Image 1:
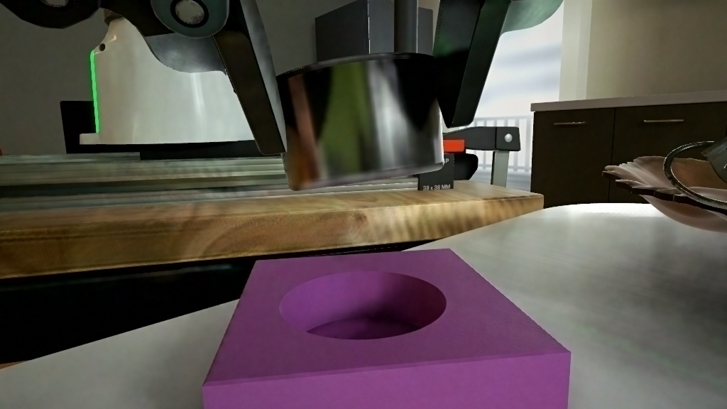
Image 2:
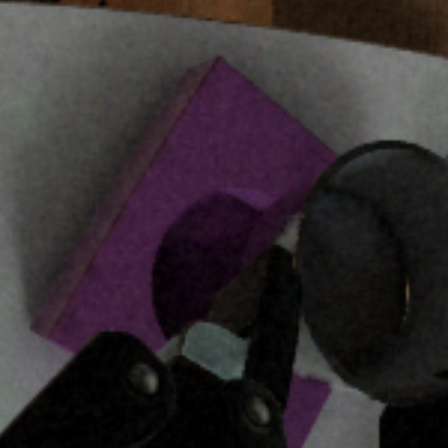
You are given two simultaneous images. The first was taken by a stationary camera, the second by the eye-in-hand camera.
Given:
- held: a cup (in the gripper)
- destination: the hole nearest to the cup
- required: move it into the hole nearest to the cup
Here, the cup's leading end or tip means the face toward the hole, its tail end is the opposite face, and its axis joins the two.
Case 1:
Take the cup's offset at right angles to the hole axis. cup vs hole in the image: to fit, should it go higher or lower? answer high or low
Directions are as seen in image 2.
low
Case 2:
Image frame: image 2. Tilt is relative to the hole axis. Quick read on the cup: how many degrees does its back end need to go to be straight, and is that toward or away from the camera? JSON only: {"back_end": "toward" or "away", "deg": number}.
{"back_end": "away", "deg": 2}
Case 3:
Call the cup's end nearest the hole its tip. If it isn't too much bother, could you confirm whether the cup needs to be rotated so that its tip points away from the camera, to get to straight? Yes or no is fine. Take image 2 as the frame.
No
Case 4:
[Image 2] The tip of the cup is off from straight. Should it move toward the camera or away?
toward
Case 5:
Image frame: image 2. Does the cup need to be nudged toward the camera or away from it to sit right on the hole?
Toward it
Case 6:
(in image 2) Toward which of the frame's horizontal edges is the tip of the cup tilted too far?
Toward the bottom edge
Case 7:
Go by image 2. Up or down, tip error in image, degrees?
Down 9°
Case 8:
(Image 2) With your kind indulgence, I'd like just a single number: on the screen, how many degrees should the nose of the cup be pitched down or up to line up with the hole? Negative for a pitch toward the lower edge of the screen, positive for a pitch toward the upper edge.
+9°
